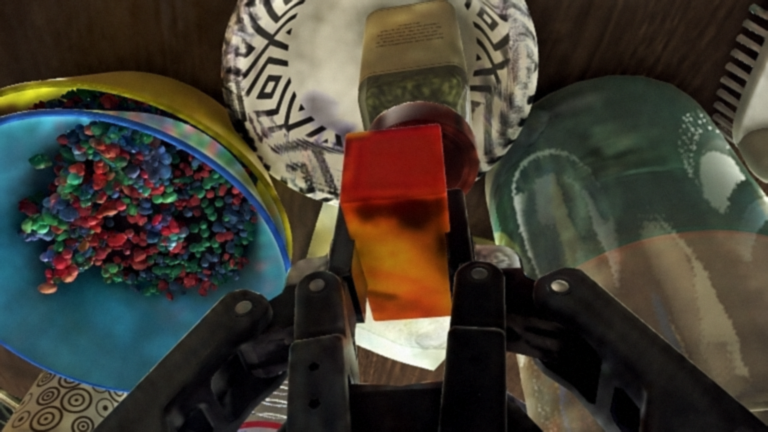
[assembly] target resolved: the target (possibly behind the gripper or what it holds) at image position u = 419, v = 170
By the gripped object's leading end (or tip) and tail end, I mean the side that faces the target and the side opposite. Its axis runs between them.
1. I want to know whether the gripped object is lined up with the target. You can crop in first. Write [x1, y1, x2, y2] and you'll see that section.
[260, 50, 570, 360]
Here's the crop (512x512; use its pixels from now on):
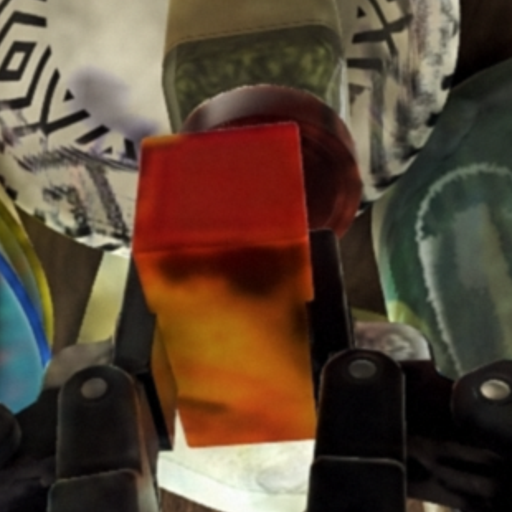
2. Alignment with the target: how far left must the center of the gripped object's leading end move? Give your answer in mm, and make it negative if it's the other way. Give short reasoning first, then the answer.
Leading end at [237, 242], target at [264, 198]
Gap along the axis ≈ 23.4 mm
Pushed straight on, it lands at [237, 174]
Its miss has a component of 26.3 px left
Scale that way ≈ 4.49 px/mm
Offset = 26.3 / 4.49 = 5.9 mm
=> -5.9
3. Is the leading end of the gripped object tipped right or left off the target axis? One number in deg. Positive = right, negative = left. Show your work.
Leading end at [237, 242]
20 mm back along its center line: [238, 318]
If it were straight, that would be at [237, 311]
The difference has a component of 1.1 px right
At about 5.36 px/mm, that's 1.1 / 5.36 = 0.2 mm
Its tail end leans asin(0.2 / 20) = 1° that way, so its leading end points left
=> -1
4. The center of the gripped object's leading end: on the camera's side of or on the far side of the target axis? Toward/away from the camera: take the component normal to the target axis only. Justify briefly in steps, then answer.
Leading end at [237, 242], target at [264, 198]
Gap along the axis ≈ 23.4 mm
Pushed straight on, it lands at [237, 174]
Its miss has a component of 24.5 px towards the camera
Scale that way ≈ 3.62 px/mm
Offset = 24.5 / 3.62 = 6.8 mm
=> camera's side
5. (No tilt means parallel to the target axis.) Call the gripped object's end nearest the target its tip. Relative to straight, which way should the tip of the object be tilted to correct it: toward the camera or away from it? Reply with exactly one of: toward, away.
away
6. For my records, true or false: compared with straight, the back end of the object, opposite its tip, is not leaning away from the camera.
False
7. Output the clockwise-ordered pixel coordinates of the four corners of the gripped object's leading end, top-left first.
[140, 135], [297, 118], [316, 329], [190, 339]
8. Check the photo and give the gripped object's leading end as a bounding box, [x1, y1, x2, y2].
[140, 118, 316, 339]
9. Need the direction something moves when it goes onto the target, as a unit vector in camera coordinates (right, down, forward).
[0.02, -0.67, 0.74]
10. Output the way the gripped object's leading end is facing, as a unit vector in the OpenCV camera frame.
[0.01, -0.73, 0.68]
